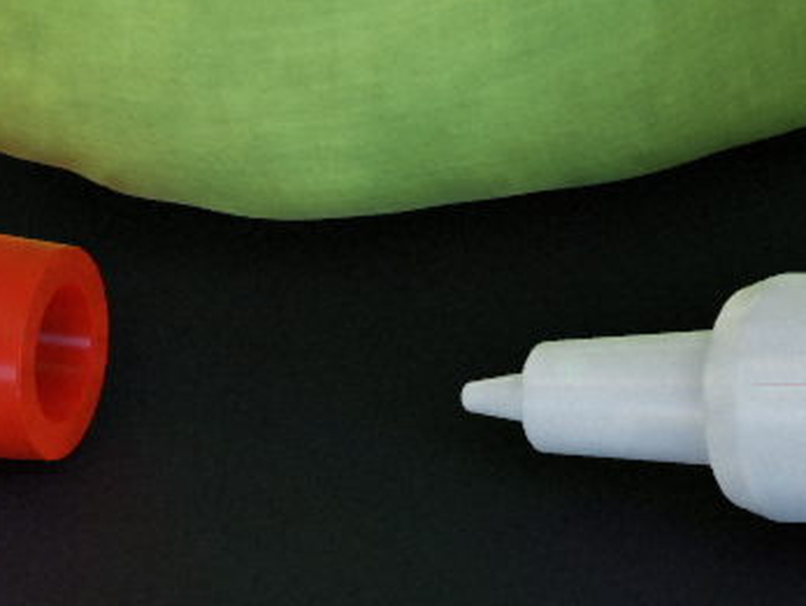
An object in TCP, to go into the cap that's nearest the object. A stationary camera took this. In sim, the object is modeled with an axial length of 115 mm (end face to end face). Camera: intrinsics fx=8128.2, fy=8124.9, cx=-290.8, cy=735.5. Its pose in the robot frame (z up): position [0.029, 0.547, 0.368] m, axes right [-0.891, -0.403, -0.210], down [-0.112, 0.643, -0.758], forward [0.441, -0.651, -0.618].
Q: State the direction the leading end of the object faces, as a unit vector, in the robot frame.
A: [0.99, 0.00, -0.11]

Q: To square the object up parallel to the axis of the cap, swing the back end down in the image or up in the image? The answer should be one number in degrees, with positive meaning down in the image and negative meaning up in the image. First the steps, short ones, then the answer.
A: Leading end at [465, 396]
20 mm back along its center line: [717, 397]
If it were straight, that would be at [723, 423]
The difference has a component of 25.0 px up in the image
At about 13.87 px/mm, that's 25.0 / 13.87 = 1.8 mm
Its back end leans asin(1.8 / 20) = 5° that way, so its leading end points down in the image
Answer: 5

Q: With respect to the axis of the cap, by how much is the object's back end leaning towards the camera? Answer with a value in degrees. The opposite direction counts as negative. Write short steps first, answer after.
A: Leading end at [465, 396]
20 mm back along its center line: [717, 397]
If it were straight, that would be at [723, 423]
The difference has a component of 6.9 px closer to the camera
At about 4.61 px/mm, that's 6.9 / 4.61 = 1.5 mm
Its back end leans asin(1.5 / 20) = 4° that way, so its leading end points farther from the camera
Answer: 4

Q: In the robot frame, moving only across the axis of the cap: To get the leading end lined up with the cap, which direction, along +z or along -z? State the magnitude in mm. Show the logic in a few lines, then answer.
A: Move down in the image ≈ -0.2 mm, along [0.00, 0.65, -0.76]
Move farther from the camera ≈ -3.4 mm, along [0.00, -0.76, -0.65]
z: -0.2 × -0.76 + -3.4 × -0.65 = 2.4 mm
Answer: +z, 2.4 mm

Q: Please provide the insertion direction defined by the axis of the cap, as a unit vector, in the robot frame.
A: [1.00, 0.00, 0.00]

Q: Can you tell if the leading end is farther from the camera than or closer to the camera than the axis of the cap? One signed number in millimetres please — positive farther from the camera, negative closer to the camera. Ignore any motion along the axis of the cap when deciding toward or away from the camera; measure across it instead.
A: 3.4

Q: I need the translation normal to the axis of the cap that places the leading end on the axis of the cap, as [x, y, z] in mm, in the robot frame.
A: [0.0, 2.5, 2.3]

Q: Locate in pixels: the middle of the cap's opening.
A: [64, 353]

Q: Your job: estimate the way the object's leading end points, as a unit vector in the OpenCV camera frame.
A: [-0.86, -0.02, 0.51]

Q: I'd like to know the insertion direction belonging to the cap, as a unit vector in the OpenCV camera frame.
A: [-0.89, -0.11, 0.44]

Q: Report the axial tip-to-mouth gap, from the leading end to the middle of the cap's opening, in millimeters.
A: 30.8 mm

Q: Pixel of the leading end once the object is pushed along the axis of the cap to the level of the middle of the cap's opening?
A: [82, 357]

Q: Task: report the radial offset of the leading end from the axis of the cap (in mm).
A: 3.4 mm
